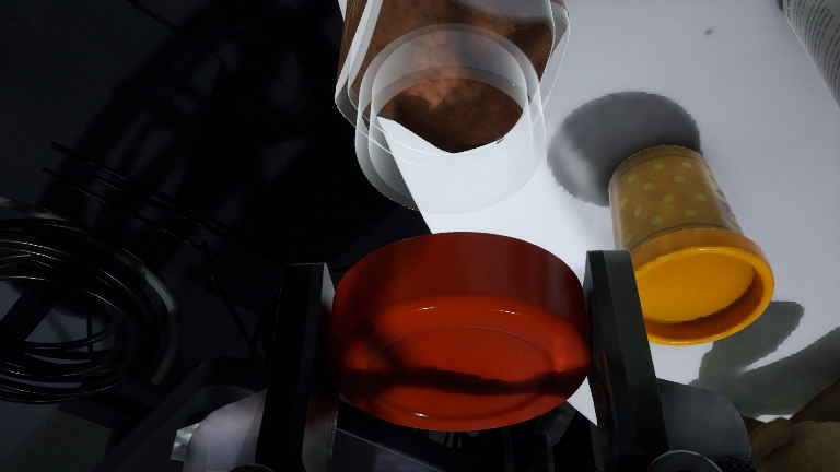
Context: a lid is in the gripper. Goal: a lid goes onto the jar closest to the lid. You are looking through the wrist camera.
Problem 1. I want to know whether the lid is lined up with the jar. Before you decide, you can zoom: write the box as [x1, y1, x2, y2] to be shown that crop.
[220, 10, 680, 470]
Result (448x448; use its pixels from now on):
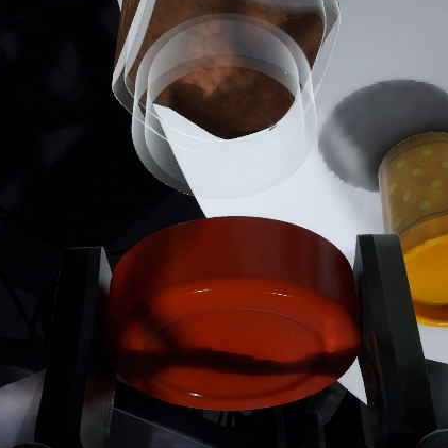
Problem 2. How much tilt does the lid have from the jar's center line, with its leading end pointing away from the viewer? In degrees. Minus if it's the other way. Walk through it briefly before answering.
If it were straight, the lid would be seen about 50° from end-on
It's seen about 57° from end-on
Its rear end leans 57 - 50 = 7° away from the viewer, so its leading end points toward the viewer
Final answer: -7
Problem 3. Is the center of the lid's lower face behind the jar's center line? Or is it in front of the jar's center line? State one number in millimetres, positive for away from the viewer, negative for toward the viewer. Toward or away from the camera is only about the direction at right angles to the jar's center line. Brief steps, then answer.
Leading end at (231, 290), jar at (224, 133)
Gap along the axis ≈ 35.1 mm
Pushed straight on, it lands at (227, 162)
Its miss has a component of 29.5 px away from the viewer
Scale that way ≈ 3.67 px/mm
Offset = 29.5 / 3.67 = 8.0 mm
Final answer: 8.0
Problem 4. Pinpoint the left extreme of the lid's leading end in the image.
(110, 293)
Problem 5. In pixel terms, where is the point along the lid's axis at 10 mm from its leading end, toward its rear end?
(233, 338)
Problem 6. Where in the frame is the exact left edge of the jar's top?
(131, 136)
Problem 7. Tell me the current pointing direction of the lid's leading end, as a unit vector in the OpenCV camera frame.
[0.00, -0.79, 0.62]
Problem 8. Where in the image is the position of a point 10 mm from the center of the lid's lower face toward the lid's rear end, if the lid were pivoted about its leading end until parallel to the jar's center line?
(232, 334)
